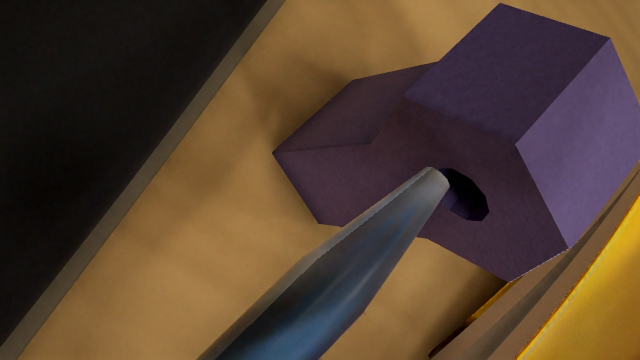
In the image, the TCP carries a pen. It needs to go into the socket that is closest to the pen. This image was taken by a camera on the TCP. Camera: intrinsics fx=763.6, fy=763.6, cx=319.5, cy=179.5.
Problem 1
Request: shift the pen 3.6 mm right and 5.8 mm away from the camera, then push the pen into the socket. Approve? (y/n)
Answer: No. Tilt the pen's rear end 8° toward the camera, pivoting on its leading end. Then make that move, and push it straight in.
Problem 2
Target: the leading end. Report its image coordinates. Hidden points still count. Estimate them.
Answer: (437, 177)
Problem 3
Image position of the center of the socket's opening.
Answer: (459, 195)
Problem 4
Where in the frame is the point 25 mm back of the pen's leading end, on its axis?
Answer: (301, 322)
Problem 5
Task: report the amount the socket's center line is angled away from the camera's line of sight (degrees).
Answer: 57°
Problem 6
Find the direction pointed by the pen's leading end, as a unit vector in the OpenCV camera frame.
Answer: [0.67, -0.67, 0.32]
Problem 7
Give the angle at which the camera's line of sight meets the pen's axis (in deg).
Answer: 65°
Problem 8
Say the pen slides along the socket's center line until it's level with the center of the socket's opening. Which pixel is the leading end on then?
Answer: (455, 158)
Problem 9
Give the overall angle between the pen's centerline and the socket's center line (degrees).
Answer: 8°
